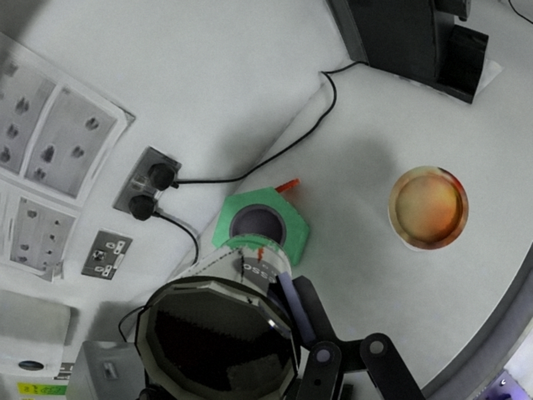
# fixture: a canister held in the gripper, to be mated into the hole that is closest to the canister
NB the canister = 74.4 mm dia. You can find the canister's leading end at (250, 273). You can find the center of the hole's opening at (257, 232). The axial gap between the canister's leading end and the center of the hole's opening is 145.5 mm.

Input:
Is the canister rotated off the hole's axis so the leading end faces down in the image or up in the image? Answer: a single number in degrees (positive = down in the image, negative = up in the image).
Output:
-6
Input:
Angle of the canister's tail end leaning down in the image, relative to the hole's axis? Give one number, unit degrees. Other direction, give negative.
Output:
6
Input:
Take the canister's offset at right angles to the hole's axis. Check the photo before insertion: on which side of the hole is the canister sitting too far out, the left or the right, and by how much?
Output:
The right, 3.8 mm
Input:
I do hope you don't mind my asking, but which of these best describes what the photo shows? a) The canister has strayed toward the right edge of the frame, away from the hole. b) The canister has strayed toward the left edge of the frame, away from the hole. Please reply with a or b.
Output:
a
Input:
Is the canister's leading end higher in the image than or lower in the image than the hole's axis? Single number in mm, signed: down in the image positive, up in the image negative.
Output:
34.1
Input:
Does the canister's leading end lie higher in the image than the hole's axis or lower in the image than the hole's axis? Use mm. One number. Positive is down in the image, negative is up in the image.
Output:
34.1
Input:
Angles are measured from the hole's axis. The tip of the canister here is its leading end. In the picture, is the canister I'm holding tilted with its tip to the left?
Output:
No
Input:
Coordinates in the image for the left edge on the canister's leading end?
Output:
(211, 271)
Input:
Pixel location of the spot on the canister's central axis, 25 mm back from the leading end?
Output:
(247, 282)
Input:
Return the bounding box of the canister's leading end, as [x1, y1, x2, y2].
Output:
[211, 233, 291, 309]
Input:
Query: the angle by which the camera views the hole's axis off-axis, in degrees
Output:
4°
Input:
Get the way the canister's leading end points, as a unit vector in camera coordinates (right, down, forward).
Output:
[0.06, 0.01, 1.00]
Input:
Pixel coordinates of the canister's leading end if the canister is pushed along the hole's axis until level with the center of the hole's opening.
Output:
(260, 254)
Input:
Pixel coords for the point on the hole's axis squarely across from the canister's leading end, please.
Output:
(246, 236)
